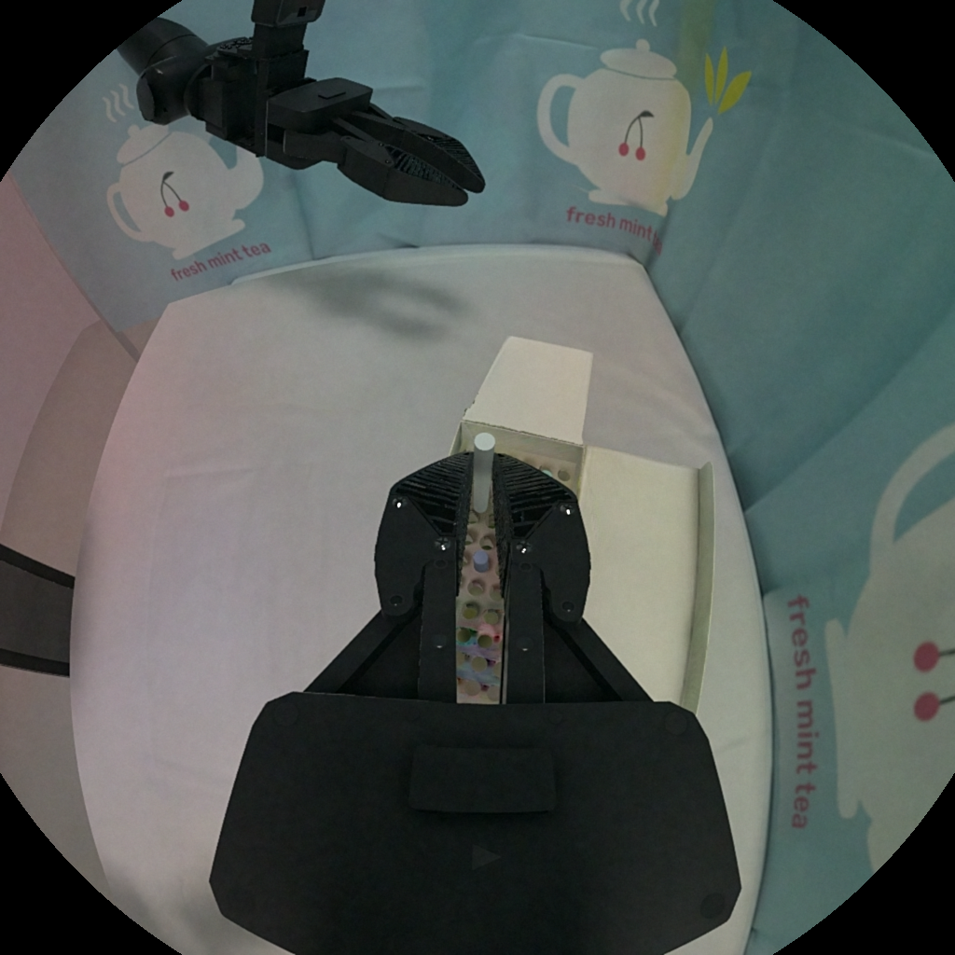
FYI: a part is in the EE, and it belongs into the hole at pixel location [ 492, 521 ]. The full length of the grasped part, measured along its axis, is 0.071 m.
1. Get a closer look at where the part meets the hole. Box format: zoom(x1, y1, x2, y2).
zoom(420, 450, 520, 550)
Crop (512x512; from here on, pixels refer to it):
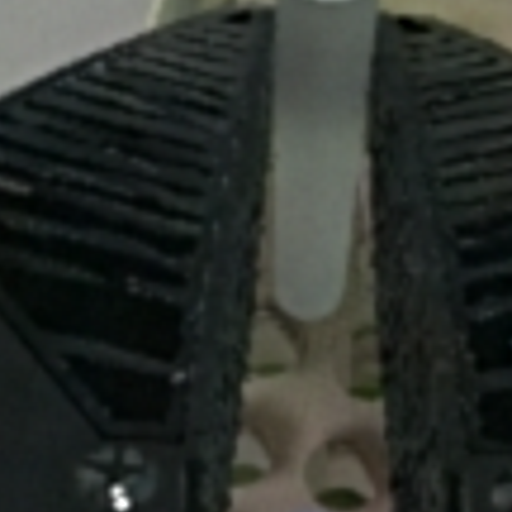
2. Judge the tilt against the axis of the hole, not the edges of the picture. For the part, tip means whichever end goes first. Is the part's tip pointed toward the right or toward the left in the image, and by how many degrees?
Toward the left, 2°
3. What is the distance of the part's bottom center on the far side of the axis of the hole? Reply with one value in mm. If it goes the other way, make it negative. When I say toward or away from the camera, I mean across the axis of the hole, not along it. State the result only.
5.7
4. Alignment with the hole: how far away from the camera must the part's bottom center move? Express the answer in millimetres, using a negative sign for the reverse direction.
-5.7
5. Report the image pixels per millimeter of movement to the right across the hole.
8.6
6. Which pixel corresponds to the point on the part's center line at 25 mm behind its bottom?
(314, 194)
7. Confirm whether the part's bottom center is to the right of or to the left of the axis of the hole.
left
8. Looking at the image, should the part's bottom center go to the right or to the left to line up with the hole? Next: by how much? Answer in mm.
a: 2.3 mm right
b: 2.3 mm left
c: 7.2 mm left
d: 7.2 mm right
d
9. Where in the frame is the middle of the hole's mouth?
(369, 364)
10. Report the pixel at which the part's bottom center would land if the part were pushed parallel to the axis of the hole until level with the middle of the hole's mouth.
(308, 316)
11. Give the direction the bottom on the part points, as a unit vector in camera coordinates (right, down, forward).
[-0.02, 0.45, 0.89]
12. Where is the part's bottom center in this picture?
(308, 288)
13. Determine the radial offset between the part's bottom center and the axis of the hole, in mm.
9.2 mm
